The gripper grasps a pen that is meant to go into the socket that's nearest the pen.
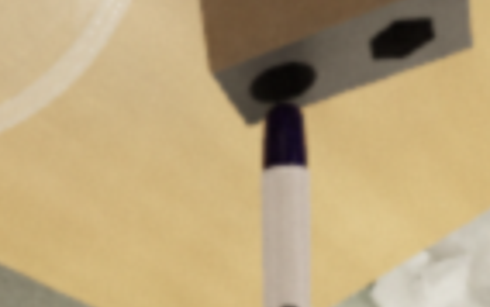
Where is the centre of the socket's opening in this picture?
x=282, y=83

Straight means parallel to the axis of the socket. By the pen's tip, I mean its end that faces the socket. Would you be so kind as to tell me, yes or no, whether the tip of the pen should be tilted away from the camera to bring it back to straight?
Yes

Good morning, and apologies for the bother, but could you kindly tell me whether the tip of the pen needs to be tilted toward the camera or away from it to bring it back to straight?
Away

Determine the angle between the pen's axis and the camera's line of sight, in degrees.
67°

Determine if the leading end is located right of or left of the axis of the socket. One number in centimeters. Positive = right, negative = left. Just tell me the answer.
0.0

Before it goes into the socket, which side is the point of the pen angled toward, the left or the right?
It's angled toward the right.

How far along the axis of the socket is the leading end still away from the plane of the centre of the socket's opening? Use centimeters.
0.2 cm

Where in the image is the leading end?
x=283, y=105

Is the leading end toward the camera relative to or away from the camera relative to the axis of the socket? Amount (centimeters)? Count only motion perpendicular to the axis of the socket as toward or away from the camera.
away, 0.4 cm

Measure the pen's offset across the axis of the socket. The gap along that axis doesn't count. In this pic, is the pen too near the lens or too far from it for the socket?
Too far

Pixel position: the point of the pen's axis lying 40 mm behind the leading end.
x=286, y=293

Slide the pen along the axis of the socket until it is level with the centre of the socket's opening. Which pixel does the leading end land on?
x=281, y=95

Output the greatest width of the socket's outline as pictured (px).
70 px

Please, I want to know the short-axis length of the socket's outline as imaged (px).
37 px

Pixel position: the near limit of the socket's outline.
x=279, y=64
